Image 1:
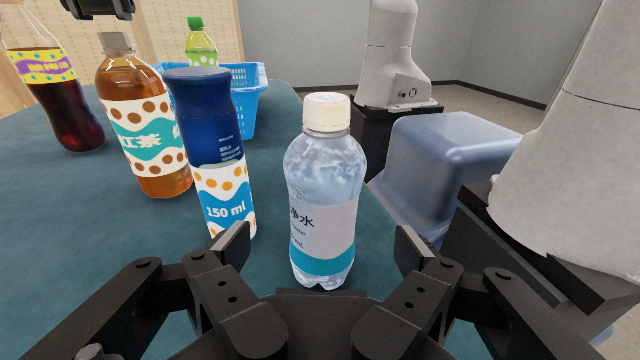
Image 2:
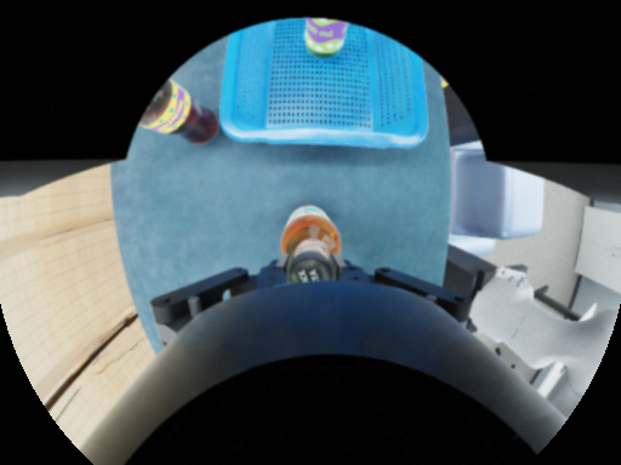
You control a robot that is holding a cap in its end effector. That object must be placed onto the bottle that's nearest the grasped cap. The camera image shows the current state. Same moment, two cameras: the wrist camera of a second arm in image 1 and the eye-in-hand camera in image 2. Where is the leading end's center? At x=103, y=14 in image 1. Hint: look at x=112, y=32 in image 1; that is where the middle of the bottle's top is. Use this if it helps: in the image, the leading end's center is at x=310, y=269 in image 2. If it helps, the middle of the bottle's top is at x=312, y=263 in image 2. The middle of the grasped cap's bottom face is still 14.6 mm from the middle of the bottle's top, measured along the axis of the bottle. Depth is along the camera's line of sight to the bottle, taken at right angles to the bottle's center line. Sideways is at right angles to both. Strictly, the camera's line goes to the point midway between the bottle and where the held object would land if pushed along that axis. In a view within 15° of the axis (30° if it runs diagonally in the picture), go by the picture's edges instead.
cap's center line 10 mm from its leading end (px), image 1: x=97, y=2
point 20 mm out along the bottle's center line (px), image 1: x=102, y=8
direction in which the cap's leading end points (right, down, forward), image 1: [-0.01, 0.82, 0.57]
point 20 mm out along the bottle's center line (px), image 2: x=314, y=272
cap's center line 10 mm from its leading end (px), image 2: x=310, y=274
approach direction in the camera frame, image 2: [-0.03, -0.21, 0.98]
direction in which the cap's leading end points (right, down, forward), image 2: [-0.01, -0.24, 0.97]
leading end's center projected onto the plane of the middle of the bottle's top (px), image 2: x=309, y=262
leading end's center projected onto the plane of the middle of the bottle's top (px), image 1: x=109, y=32
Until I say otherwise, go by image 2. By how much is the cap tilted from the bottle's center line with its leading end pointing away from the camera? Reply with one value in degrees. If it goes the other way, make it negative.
-2
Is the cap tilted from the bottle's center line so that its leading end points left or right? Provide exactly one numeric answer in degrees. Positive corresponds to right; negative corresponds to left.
1
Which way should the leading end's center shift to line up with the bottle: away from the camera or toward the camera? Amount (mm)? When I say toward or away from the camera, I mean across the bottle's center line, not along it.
1.2 mm away
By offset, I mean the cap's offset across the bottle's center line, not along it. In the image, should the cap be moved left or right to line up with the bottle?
Right
